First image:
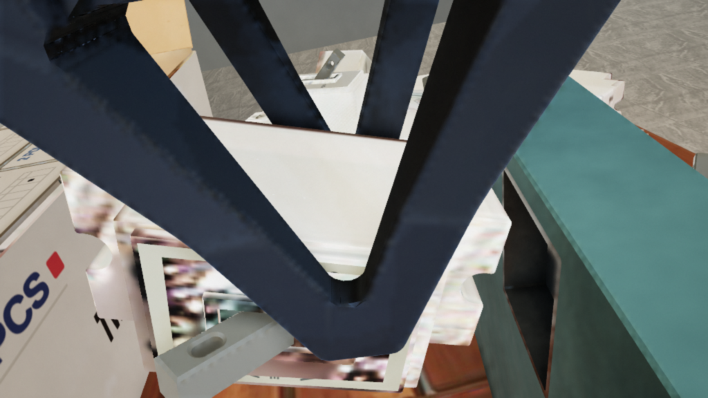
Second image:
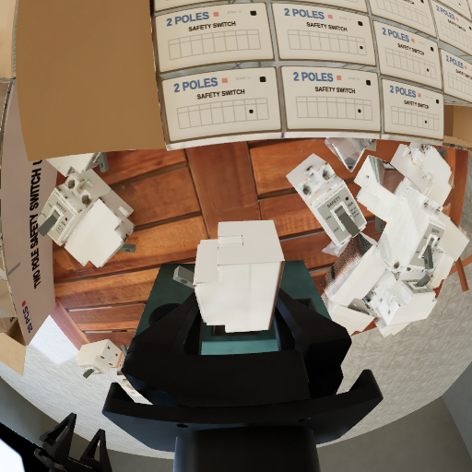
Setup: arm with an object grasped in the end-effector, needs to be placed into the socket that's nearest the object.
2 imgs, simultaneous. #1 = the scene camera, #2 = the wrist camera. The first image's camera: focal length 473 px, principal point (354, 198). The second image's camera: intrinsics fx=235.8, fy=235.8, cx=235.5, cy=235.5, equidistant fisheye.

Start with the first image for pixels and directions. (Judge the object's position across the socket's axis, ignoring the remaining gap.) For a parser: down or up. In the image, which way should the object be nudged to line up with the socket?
down
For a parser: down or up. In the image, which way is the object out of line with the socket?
up
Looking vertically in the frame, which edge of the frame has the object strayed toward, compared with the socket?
The top edge
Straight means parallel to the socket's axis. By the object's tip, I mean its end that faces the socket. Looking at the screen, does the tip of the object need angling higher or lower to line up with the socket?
Higher
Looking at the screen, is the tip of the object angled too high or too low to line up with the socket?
Too low
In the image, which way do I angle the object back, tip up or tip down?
Tip up
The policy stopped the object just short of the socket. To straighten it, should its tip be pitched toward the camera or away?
Its tip should be pitched toward the camera.
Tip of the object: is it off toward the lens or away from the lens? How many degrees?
Away from the lens, 11.4°
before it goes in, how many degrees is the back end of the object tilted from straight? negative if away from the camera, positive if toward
+11.4°
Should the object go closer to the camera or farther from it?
Closer
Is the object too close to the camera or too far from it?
Too far
